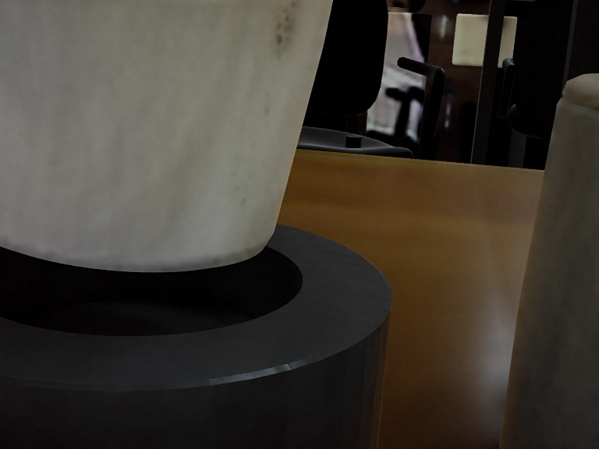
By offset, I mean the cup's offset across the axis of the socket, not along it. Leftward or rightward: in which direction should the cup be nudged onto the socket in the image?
Rightward

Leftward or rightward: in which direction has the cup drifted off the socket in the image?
Leftward

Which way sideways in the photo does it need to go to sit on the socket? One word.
right

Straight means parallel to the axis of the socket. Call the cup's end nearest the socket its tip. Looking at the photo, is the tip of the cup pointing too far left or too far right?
It's pointing too far left.

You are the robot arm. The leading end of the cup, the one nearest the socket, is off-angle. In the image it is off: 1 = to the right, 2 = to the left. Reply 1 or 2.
2

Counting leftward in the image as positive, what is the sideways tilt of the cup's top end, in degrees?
-5°
